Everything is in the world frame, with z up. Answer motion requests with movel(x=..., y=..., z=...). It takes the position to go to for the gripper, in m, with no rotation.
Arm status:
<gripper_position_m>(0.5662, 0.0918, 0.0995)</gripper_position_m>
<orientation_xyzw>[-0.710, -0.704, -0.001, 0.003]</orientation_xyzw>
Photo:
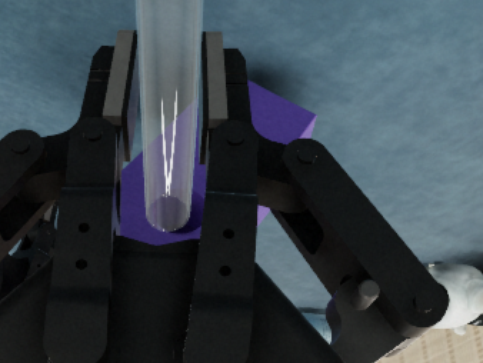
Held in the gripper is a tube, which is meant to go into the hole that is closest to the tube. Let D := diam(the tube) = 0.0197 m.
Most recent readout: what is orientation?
[-0.710, -0.704, -0.001, 0.003]
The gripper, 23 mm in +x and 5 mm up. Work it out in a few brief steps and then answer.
Now at (0.5662, 0.0918, 0.0995)
Move by (0.0230, 0.0000, 0.0050)
x: 0.5662 + 0.0230 = 0.5892
y: 0.0918 + 0.0000 = 0.0918
z: 0.0995 + 0.0050 = 0.1045
=> movel(x=0.5892, y=0.0918, z=0.1045)
